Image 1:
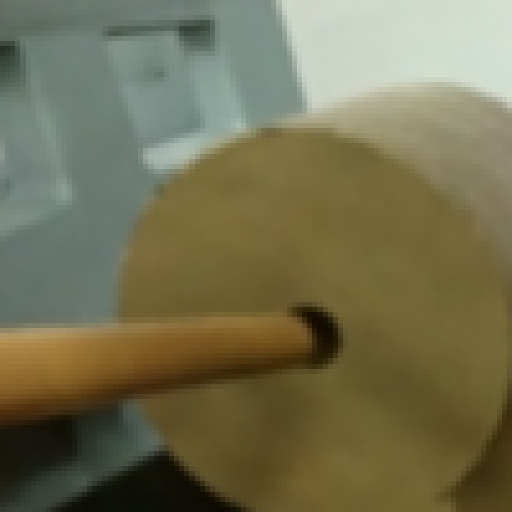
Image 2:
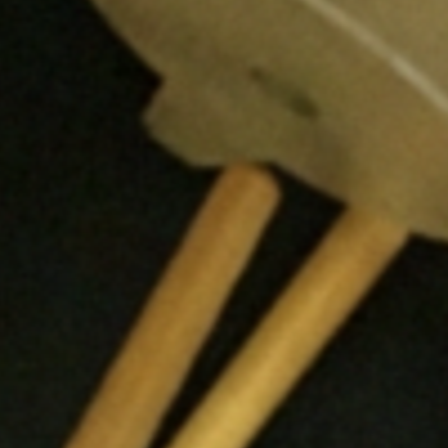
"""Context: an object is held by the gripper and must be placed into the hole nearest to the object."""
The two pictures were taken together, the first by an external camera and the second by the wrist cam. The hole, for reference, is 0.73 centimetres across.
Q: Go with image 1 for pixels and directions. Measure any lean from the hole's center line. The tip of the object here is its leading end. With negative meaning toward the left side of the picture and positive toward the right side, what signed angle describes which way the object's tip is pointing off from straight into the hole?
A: +4°
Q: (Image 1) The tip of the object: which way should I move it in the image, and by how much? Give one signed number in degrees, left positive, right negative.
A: 4°
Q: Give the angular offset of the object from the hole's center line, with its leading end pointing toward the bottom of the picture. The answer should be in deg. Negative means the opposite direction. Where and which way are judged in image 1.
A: 14
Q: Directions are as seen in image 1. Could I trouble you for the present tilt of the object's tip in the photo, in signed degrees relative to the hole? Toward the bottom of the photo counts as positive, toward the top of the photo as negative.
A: +14°
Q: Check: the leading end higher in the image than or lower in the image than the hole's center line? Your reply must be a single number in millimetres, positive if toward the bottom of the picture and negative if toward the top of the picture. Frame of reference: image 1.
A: -1.7
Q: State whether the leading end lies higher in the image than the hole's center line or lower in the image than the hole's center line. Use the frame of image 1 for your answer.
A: Higher
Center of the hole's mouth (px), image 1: (309, 337)
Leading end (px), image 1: (292, 341)
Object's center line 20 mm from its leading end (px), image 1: (186, 354)
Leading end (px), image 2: (255, 175)
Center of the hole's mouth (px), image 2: (284, 93)
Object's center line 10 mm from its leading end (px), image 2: (199, 278)
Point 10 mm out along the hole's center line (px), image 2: (215, 201)
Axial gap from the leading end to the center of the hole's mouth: 6.7 mm
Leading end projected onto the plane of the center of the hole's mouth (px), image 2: (303, 102)
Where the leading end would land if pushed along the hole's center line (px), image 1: (318, 322)
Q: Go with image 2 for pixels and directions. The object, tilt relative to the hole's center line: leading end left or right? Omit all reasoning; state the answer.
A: Left
